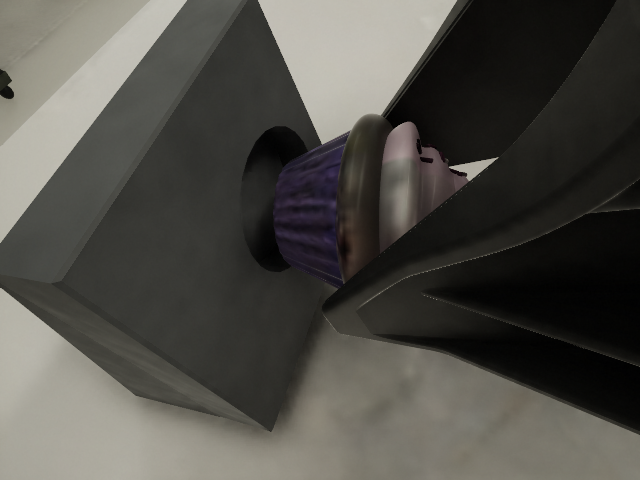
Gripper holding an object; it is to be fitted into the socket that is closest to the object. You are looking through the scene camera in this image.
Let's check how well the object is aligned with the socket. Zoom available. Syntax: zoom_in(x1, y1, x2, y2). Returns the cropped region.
zoom_in(180, 50, 480, 350)
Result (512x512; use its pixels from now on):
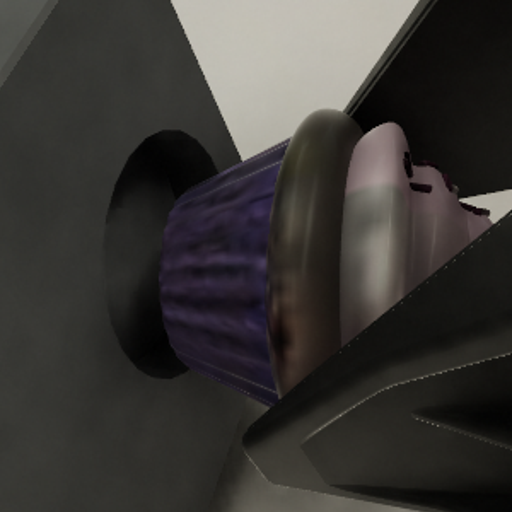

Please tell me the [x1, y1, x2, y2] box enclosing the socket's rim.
[102, 129, 232, 379]

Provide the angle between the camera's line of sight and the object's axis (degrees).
70 degrees

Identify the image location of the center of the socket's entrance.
(175, 256)

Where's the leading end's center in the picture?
(188, 279)

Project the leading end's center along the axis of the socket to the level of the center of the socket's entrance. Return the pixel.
(176, 278)

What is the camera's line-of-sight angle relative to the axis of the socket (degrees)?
59 degrees

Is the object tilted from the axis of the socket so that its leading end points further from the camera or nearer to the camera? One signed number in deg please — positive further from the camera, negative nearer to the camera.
-10

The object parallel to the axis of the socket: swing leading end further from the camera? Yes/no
yes

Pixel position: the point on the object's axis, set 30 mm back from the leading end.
(369, 278)

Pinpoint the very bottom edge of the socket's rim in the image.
(169, 379)

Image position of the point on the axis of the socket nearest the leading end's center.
(188, 256)
